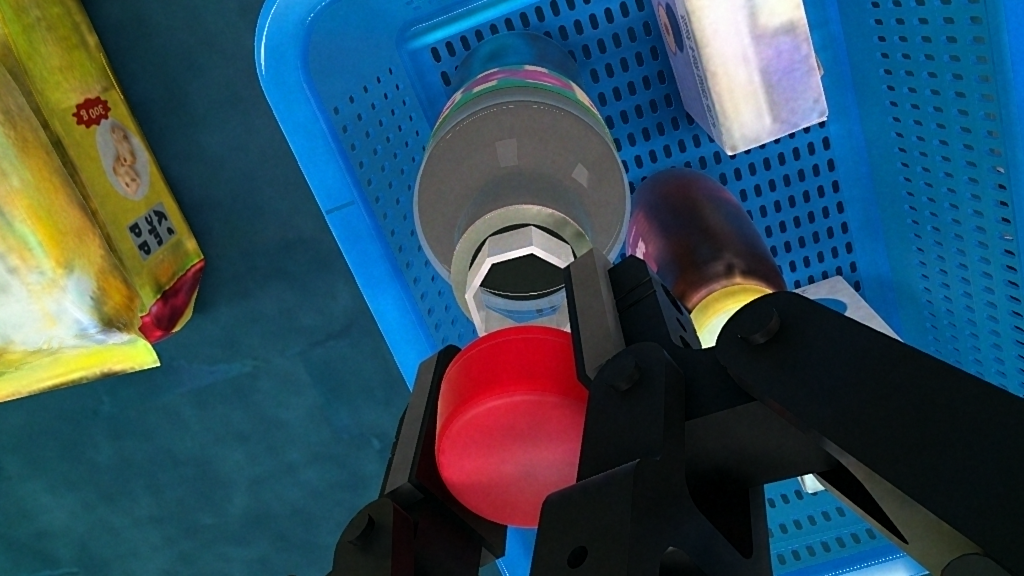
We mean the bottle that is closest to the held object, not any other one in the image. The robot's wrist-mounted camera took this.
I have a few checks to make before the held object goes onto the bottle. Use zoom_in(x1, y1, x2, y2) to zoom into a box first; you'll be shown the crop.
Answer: zoom_in(380, 180, 720, 520)
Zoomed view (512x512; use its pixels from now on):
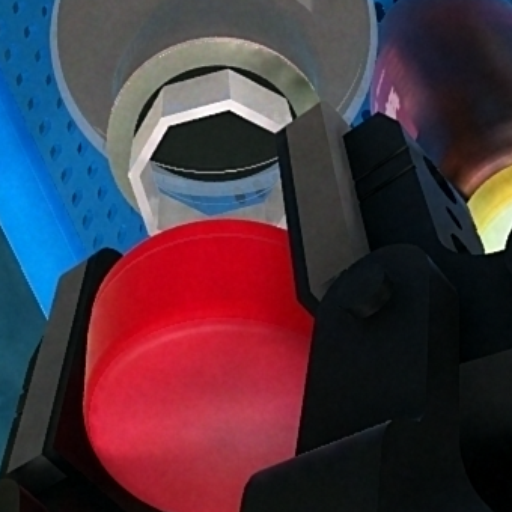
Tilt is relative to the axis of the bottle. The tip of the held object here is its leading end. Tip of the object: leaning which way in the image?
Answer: Right
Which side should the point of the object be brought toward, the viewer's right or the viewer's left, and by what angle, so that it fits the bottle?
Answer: The viewer's left, 2°
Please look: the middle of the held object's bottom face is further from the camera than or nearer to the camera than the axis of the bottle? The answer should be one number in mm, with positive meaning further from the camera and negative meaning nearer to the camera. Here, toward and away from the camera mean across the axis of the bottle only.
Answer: +2
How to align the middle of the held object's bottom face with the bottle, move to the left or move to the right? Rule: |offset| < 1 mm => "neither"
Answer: neither
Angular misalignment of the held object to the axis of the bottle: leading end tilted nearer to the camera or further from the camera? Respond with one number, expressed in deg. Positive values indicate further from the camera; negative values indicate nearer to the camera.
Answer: -6
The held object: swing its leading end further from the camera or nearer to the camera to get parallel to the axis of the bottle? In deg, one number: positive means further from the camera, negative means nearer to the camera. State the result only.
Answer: +6
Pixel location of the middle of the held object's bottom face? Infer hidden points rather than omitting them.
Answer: (227, 331)
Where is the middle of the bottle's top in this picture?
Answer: (219, 184)
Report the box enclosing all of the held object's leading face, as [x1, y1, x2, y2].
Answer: [91, 217, 364, 433]
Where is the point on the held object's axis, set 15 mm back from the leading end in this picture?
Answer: (225, 424)
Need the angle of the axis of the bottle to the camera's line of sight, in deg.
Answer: 25°
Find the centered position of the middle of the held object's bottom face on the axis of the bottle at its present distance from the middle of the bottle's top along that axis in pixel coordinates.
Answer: (224, 320)
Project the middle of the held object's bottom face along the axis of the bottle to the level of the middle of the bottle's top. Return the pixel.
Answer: (221, 194)
